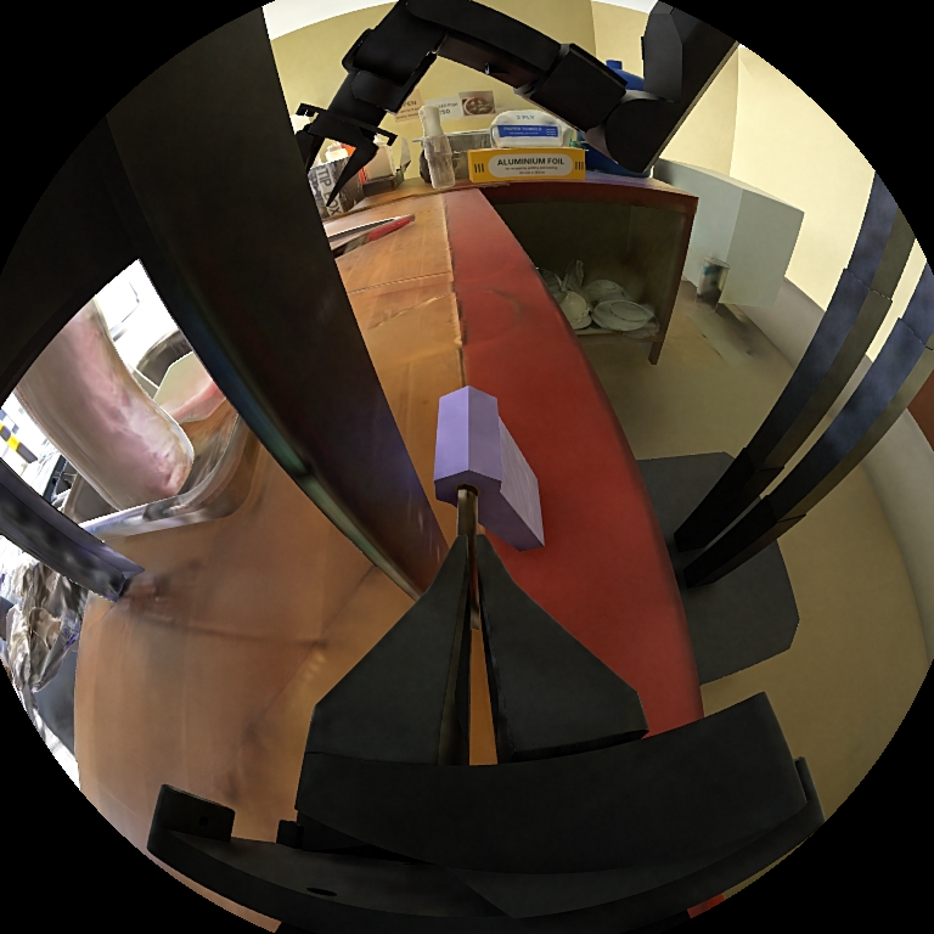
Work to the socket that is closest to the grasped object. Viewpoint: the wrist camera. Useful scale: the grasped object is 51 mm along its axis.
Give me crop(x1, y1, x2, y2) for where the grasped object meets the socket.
crop(380, 470, 510, 600)
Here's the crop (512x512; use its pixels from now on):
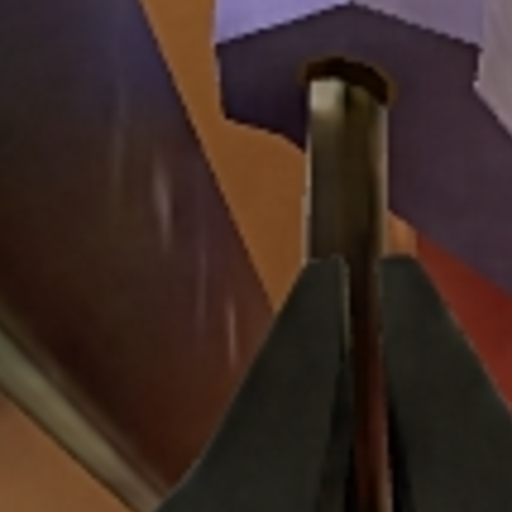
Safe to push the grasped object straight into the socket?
No. Move the grasped object 2.1 mm closer to the camera. Then slide it straight in.
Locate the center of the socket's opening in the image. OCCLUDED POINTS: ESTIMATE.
[347, 84]
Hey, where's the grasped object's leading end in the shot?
[346, 98]
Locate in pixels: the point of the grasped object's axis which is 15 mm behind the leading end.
[346, 239]
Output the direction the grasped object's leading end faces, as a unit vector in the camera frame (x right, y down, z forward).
[0.00, -0.80, 0.60]
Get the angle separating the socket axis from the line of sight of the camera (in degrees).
59°
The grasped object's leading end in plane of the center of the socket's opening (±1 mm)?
Yes
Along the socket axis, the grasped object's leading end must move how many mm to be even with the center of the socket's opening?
0.2 mm
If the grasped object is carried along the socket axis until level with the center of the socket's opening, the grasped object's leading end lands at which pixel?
[346, 96]
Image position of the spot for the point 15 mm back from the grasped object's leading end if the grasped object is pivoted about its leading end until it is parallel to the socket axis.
[346, 241]
